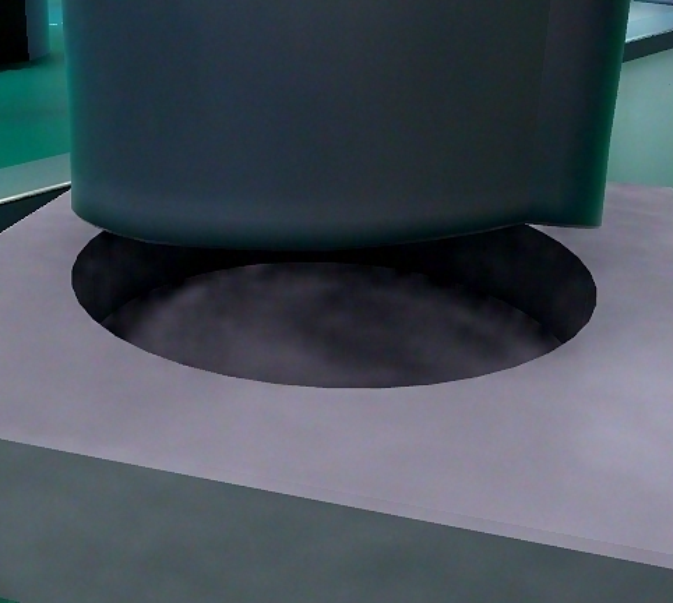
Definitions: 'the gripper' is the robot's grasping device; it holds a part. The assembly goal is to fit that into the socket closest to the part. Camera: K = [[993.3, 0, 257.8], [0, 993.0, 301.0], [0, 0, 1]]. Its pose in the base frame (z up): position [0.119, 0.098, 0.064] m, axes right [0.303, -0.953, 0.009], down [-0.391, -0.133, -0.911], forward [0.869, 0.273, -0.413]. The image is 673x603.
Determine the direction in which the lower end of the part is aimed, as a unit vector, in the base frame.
[-0.18, -0.04, -0.98]

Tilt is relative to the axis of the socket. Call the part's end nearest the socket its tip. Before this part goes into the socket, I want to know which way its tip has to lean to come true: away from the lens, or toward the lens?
Away from the lens

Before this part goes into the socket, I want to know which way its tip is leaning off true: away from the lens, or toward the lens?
Toward the lens

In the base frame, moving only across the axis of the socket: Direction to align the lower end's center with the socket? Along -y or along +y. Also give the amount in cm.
0.03 cm -y

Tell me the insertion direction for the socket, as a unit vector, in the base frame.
[0.00, 0.00, -1.00]

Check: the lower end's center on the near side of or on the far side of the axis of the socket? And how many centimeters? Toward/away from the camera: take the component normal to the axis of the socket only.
0.07 cm to the far side

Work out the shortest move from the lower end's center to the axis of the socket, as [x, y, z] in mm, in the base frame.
[-0.6, -0.3, 0.0]

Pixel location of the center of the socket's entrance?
(330, 263)

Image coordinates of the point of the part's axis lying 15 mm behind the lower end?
(335, 103)

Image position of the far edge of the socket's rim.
(333, 185)

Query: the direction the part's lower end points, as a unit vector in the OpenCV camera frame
[-0.02, 0.97, 0.24]

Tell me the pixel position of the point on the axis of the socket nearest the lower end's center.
(332, 218)

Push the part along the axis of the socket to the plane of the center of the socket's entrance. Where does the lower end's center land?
(329, 261)
